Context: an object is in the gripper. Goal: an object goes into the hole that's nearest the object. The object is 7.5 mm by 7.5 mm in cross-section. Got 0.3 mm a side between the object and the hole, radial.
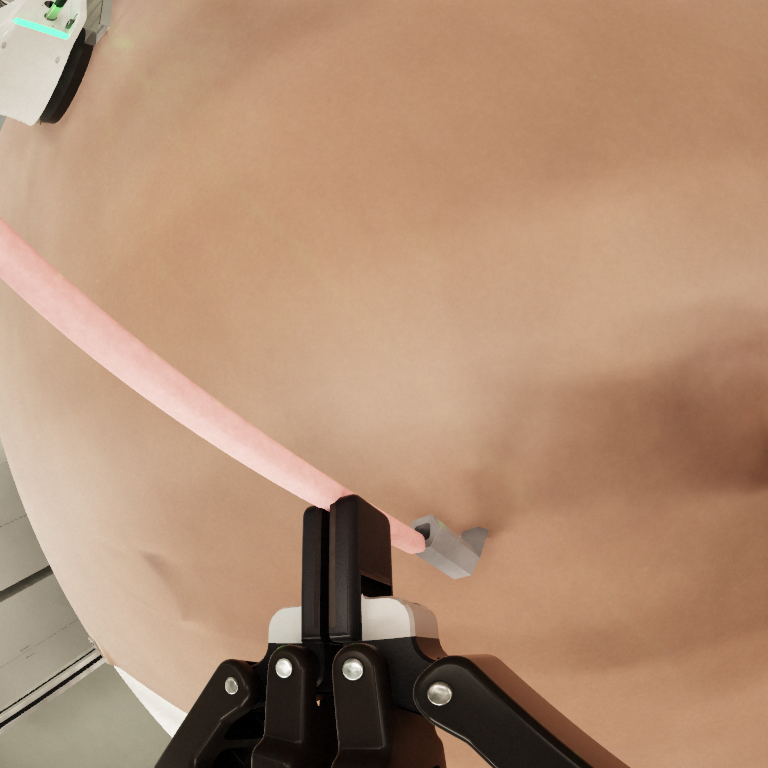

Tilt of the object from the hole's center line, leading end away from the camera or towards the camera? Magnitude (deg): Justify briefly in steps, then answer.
If it were straight, the object would be seen about 45° from end-on
It's seen about 25° from end-on
Its rear end leans 45 - 25 = 20° towards the camera, so its leading end points away from the camera
Answer: away, 20°
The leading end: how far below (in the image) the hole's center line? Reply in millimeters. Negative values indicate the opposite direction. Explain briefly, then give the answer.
Leading end at [418, 545], hole at [421, 532]
Gap along the axis ≈ 1.3 mm
Pushed straight in, it lands at [420, 546]
Its miss has a component of 12.3 px down in the image
Scale that way ≈ 2.49 px/mm
Offset = 12.3 / 2.49 = 4.9 mm
Answer: +4.9
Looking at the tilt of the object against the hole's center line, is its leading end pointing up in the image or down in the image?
up
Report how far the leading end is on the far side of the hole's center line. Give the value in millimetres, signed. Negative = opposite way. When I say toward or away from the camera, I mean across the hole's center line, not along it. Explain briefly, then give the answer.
Leading end at [418, 545], hole at [421, 532]
Gap along the axis ≈ 1.3 mm
Pushed straight in, it lands at [420, 546]
Its miss has a component of 6.9 px towards the camera
Scale that way ≈ 1.76 px/mm
Offset = 6.9 / 1.76 = 3.9 mm
Answer: -3.9
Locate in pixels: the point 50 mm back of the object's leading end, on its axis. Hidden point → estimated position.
[352, 509]
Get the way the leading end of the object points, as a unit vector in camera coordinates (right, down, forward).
[0.45, 0.54, 0.71]
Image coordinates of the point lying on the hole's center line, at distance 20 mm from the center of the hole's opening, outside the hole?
[391, 509]
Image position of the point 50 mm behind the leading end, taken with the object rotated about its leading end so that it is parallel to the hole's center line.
[328, 479]
